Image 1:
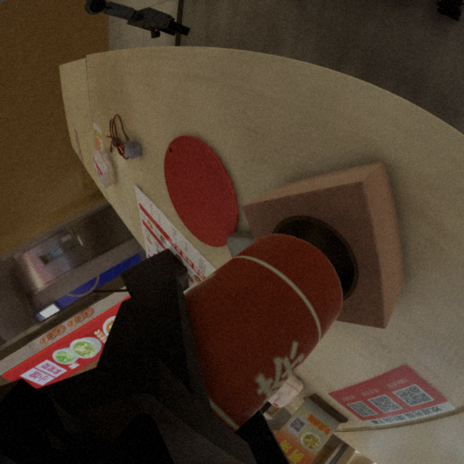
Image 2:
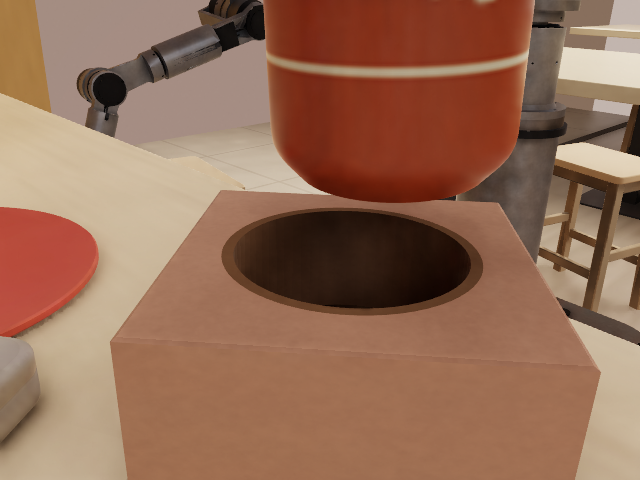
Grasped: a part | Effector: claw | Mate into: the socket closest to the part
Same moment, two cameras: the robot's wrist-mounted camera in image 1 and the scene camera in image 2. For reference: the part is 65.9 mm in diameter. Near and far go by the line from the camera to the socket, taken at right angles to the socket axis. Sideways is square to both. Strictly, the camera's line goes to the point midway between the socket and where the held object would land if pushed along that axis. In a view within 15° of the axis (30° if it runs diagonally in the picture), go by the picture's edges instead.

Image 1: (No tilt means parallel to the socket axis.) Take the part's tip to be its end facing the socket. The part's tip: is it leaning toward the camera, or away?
toward
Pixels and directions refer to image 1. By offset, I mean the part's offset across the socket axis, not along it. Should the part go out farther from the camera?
Yes
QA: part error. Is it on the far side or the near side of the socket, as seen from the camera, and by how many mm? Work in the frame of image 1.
Near side, 12.2 mm
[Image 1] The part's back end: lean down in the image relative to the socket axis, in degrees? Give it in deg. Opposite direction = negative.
+1
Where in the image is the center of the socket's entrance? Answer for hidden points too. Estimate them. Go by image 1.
(310, 263)
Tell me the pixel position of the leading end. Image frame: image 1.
(302, 273)
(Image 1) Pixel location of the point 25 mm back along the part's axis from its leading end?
(276, 299)
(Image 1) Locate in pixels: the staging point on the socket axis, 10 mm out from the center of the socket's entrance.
(303, 271)
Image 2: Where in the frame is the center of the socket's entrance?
(351, 251)
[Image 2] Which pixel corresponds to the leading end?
(390, 169)
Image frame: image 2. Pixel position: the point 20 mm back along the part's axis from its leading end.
(392, 98)
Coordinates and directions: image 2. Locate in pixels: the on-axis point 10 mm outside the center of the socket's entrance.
(352, 218)
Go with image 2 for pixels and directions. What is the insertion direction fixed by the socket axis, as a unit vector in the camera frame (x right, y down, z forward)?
[-0.02, 0.92, 0.39]
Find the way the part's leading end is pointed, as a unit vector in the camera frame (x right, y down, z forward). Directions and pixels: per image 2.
[0.02, 0.90, 0.43]
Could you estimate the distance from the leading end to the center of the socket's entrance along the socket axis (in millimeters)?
22.6
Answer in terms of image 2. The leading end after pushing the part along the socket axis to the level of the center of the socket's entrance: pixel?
(385, 243)
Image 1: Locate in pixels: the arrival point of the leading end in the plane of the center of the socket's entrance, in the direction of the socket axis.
(319, 255)
